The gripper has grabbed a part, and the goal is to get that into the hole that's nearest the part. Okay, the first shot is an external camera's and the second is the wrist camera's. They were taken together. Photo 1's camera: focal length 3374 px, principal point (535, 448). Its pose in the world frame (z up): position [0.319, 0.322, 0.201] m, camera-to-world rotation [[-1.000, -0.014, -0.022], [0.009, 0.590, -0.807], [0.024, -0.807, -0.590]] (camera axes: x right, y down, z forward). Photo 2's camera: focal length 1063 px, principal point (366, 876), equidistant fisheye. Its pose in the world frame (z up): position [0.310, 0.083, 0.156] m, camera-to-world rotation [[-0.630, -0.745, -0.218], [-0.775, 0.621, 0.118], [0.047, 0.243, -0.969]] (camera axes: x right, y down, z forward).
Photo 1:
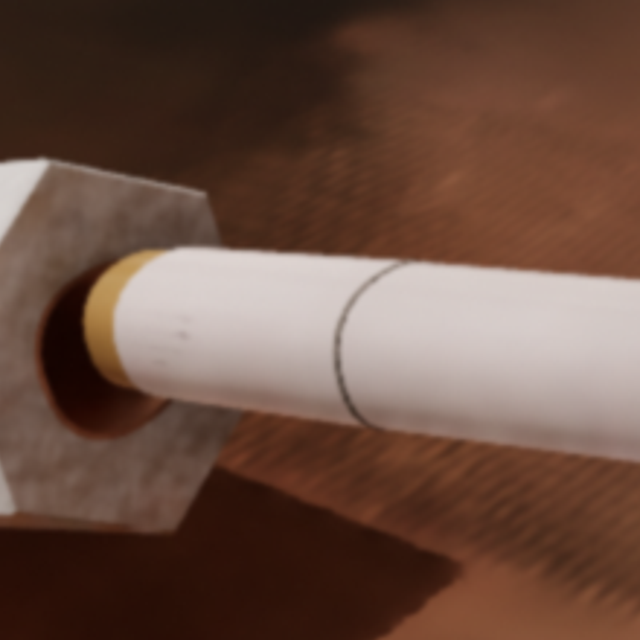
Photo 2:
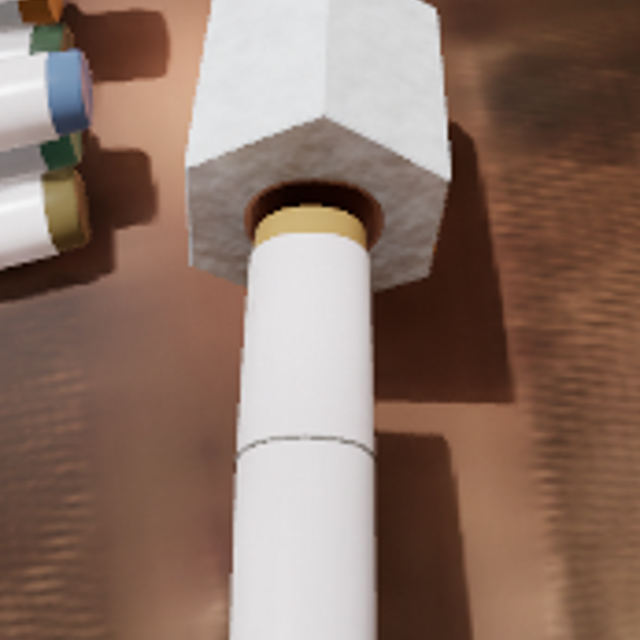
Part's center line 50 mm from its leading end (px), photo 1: (513, 357)
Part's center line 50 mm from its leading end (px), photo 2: (303, 572)
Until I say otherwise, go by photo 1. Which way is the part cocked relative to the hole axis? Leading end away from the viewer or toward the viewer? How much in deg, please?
Toward, 3°
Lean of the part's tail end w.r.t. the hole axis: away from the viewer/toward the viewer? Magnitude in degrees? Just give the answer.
Away, 3°
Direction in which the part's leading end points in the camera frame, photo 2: [0.00, -1.00, 0.10]
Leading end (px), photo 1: (135, 317)
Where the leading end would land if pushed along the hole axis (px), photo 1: (98, 318)
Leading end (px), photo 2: (310, 233)
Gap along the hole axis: 6 mm
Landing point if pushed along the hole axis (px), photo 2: (311, 204)
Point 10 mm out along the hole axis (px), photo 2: (312, 272)
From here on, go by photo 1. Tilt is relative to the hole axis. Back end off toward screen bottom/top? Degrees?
Toward screen bottom, 5°
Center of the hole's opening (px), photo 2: (313, 222)
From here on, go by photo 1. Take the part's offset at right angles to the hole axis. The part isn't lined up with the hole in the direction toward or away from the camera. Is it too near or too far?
Too near
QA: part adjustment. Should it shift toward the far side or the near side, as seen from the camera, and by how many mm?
Far side, 2 mm
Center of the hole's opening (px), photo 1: (113, 349)
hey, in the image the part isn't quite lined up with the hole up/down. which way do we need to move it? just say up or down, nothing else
down
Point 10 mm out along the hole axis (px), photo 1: (177, 348)
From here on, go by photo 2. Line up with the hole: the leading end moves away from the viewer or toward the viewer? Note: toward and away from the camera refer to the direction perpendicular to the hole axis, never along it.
Away
